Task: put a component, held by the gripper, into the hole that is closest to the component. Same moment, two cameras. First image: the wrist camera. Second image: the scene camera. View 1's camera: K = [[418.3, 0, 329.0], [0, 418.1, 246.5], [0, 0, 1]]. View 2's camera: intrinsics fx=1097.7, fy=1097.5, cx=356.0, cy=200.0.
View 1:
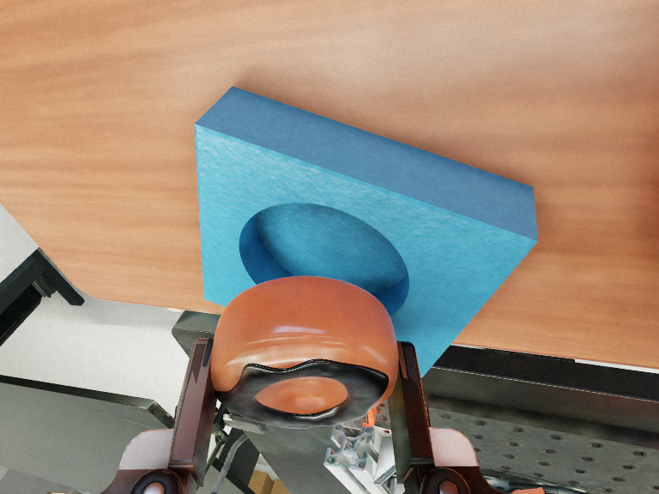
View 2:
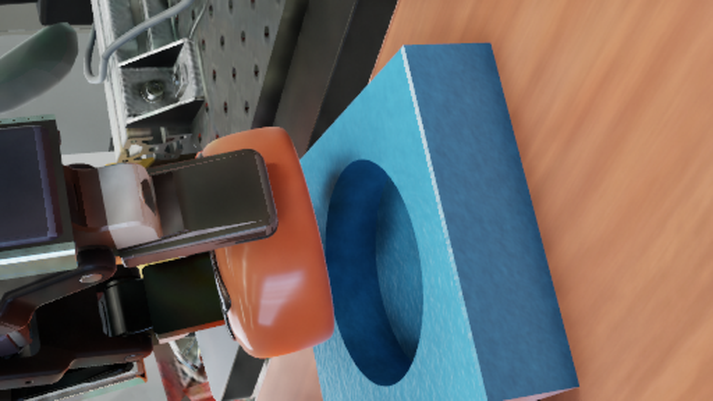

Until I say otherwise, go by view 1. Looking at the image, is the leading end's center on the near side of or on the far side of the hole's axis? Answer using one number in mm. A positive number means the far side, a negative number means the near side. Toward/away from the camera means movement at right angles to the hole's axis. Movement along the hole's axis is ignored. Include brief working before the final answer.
View 1: leading end at x=306, y=326, hole at x=320, y=272
View 2: leading end at x=308, y=231, hole at x=369, y=272
Let g be the gap along the axis, d the offset away from view 1's camera, and s the offset to the right in view 1
s ≈ 2.1 mm
In view 1 it looks 19.6 mm out along the axis: 0.78 g + 0.62 d - 0.01 s = 19.6
In view 2 it looks -12.9 mm across the axis (down is positive): -0.99 d + 0.17 s = -12.9
Solving: g = 14.5 mm, d = 13.4 mm
Final answer: 13.4
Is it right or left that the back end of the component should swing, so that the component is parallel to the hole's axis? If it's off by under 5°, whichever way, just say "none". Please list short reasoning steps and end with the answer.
Leading end at x=306, y=326
20 mm back along its center line: x=305, y=380
If it were straight, that would be at x=286, y=378
The difference has a component of 18.6 px right
At about 3.16 px/mm, that's 18.6 / 3.16 = 5.9 mm
Its back end leans asin(5.9 / 20) = 17° that way, so its leading end points left
Final answer: left
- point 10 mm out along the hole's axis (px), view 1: x=312, y=294
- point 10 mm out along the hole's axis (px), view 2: x=335, y=276
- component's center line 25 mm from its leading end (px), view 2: x=217, y=253
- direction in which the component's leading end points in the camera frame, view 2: [0.96, -0.23, 0.14]
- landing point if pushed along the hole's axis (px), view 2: x=357, y=226
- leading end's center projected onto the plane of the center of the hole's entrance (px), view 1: x=318, y=295
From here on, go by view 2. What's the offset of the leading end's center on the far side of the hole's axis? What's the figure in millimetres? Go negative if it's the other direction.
4.6
